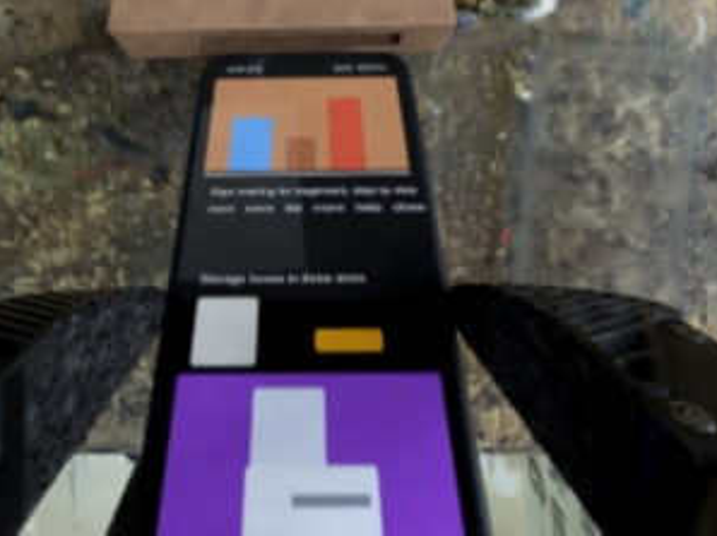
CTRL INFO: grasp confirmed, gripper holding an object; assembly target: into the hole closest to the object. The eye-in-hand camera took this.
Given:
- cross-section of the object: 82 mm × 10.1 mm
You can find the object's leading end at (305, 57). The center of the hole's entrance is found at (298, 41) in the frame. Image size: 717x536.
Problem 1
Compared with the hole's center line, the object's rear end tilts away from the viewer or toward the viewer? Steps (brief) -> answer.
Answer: If it were straight, the object would be seen about 66° from end-on
It's seen about 53° from end-on
Its rear end leans 66 - 53 = 13° toward the viewer, so its leading end points away from the viewer
Answer: toward
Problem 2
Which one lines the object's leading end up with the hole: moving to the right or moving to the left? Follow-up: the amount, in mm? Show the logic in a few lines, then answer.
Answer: Leading end at (305, 57), hole at (298, 41)
Gap along the axis ≈ 7.2 mm
Pushed straight in, it lands at (305, 41)
Its miss has a component of 6.3 px to the right
Scale that way ≈ 2.42 px/mm
Offset = 6.3 / 2.42 = 2.6 mm
Answer: 2.6 mm left
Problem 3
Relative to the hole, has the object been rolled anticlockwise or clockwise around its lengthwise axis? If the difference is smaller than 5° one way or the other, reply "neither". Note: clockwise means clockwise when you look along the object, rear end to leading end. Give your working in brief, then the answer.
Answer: Across its leading end, its midline runs from (218, 58) to (393, 56)
Matched to the hole, that would run from (218, 59) to (393, 56)
So it's rolled about 0°
Answer: neither
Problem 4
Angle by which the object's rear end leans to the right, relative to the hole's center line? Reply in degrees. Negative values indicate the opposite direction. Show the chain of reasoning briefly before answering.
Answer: Leading end at (305, 57)
50 mm back along its center line: (306, 174)
If it were straight, that would be at (307, 182)
The difference has a component of 1.0 px to the left
At about 2.83 px/mm, that's 1.0 / 2.83 = 0.4 mm
Its rear end leans asin(0.4 / 50) = 0° that way
Answer: 0
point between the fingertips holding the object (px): (307, 261)
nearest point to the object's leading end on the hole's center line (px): (299, 57)
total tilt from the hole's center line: 12°
